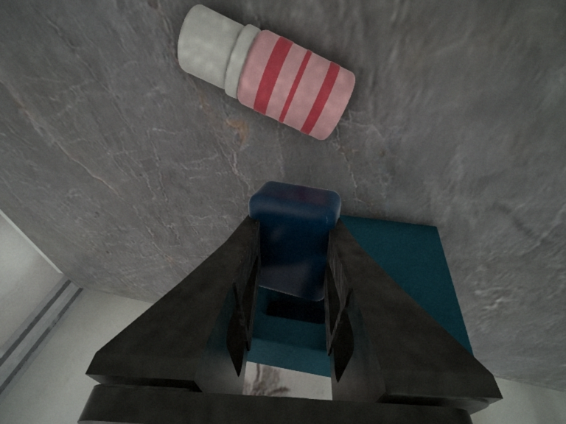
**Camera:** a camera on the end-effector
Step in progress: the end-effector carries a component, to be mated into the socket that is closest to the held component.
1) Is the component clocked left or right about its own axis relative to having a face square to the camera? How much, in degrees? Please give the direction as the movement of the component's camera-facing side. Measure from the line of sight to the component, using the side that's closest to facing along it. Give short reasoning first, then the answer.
Across its leading end, its midline runs from (261, 273) to (324, 290)
Square to the camera, that would run from (258, 280) to (325, 283)
So it's rolled about 16° left
So: Left, 16 deg
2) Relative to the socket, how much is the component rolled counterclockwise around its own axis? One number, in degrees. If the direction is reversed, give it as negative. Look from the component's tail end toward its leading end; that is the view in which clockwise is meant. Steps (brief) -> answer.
Across its leading end, its midline runs from (261, 273) to (324, 290)
Matched to the socket, that would run from (259, 277) to (325, 286)
So it's rolled about 9° clockwise
So: -9
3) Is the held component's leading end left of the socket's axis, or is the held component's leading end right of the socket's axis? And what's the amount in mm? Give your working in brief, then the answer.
Leading end at (292, 281), socket at (296, 299)
Gap along the axis ≈ 17.3 mm
Pushed straight in, it lands at (291, 298)
Its miss has a component of 4.8 px left
Scale that way ≈ 1.86 px/mm
Offset = 4.8 / 1.86 = 2.6 mm
So: Left, 2.6 mm
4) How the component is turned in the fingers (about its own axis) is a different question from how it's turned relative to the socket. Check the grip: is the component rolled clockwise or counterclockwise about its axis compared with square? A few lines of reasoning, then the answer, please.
Across its leading end, its midline runs from (261, 273) to (324, 290)
Square in the fingers, that would run from (258, 280) to (325, 283)
So it's rolled about 16° clockwise
So: Clockwise
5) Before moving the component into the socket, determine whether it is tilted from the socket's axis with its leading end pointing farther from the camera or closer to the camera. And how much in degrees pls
Closer, 14 deg
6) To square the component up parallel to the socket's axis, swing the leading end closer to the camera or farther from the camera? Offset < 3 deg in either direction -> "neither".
Farther
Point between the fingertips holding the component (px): (293, 223)
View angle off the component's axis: 45 deg
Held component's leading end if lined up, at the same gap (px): (297, 281)
